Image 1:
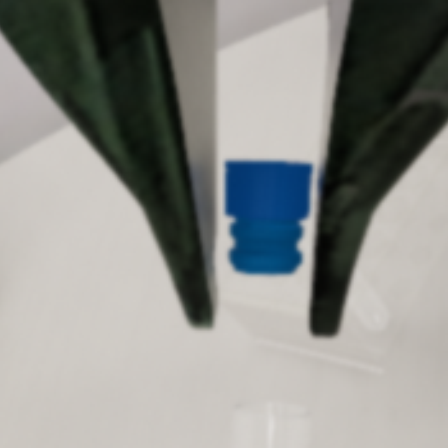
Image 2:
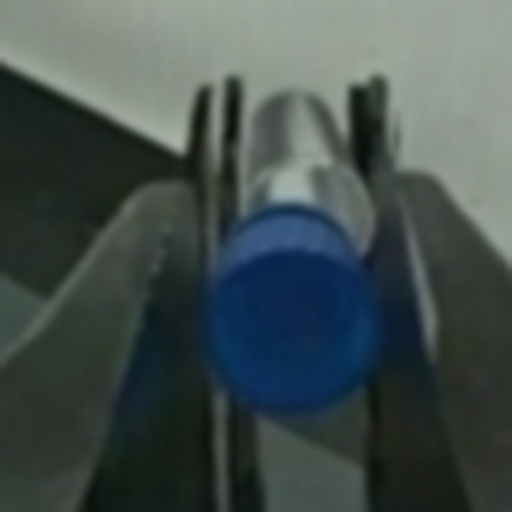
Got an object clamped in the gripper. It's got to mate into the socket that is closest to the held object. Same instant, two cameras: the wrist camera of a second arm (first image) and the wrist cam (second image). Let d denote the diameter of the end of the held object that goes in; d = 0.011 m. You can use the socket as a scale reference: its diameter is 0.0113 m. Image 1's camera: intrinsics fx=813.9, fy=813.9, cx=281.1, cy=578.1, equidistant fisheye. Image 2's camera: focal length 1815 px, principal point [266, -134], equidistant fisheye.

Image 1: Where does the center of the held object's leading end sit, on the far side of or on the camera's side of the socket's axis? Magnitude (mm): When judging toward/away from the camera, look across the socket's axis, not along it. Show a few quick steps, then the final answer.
Leading end at [264, 270], socket at [271, 409]
Gap along the axis ≈ 21.3 mm
Pushed straight in, it lands at [258, 407]
Its miss has a component of 0.5 px away from the camera
Scale that way ≈ 1.15 px/mm
Offset = 0.5 / 1.15 = 0.4 mm
=> 0.4 mm to the far side
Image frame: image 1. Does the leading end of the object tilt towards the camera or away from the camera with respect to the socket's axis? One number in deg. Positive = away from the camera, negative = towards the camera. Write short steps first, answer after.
If it were straight, the object would be seen about 89° from end-on
It's seen about 82° from end-on
Its back end leans 89 - 82 = 7° towards the camera, so its leading end points away from the camera
=> +7
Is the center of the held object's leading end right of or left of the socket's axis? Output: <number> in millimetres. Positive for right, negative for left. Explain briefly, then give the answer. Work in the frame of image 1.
Leading end at [264, 270], socket at [271, 409]
Gap along the axis ≈ 21.3 mm
Pushed straight in, it lands at [258, 407]
Its miss has a component of 13.2 px left
Scale that way ≈ 6.47 px/mm
Offset = 13.2 / 6.47 = 2.0 mm
=> -2.0
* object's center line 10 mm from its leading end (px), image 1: [267, 205]
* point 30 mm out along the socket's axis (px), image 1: [281, 214]
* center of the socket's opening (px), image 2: [307, 220]
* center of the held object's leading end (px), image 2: [287, 260]
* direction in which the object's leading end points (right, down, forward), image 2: [-0.01, -0.10, 0.99]
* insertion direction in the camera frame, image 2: [0.00, 0.03, 1.00]
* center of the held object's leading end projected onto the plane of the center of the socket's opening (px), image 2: [284, 217]
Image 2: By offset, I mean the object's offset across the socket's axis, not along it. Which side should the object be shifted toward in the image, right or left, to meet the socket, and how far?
Right, 2.1 mm
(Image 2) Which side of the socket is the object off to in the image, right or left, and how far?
Left, 2.1 mm
